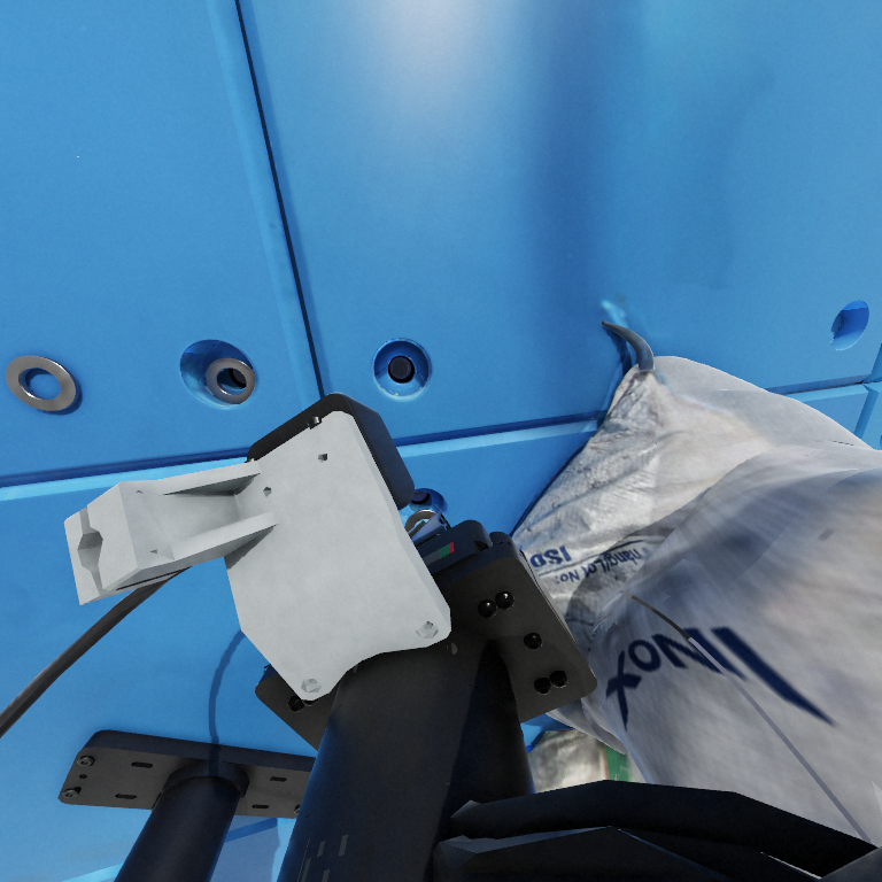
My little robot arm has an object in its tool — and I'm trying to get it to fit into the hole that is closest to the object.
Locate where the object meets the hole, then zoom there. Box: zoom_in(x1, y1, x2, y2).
zoom_in(360, 450, 480, 570)
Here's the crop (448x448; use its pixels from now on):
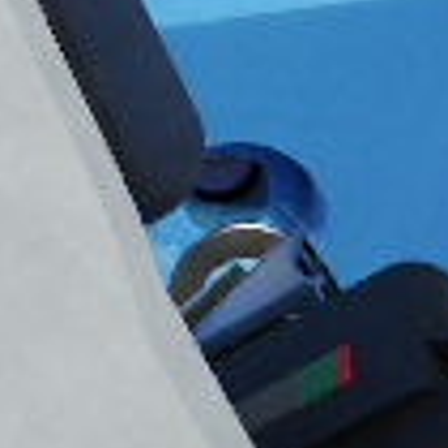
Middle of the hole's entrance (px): (233, 229)
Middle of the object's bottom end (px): (244, 296)
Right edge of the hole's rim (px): (326, 209)
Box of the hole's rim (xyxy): [139, 143, 324, 312]
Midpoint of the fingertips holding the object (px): (273, 280)
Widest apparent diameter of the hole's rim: 190 px
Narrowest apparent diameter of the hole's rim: 167 px
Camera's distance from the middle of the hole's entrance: 21.5 cm
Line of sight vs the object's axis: 25°
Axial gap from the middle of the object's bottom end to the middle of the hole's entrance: 2.17 cm
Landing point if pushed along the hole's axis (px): (233, 236)
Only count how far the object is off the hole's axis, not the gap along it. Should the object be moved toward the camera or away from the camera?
toward the camera
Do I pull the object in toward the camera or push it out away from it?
Pull it in toward the camera, 1.7 mm.
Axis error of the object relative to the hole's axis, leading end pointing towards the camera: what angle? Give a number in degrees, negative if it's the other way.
-10
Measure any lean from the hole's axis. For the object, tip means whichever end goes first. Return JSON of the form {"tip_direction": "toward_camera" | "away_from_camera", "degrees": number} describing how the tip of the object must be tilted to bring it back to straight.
{"tip_direction": "toward_camera", "degrees": 10}
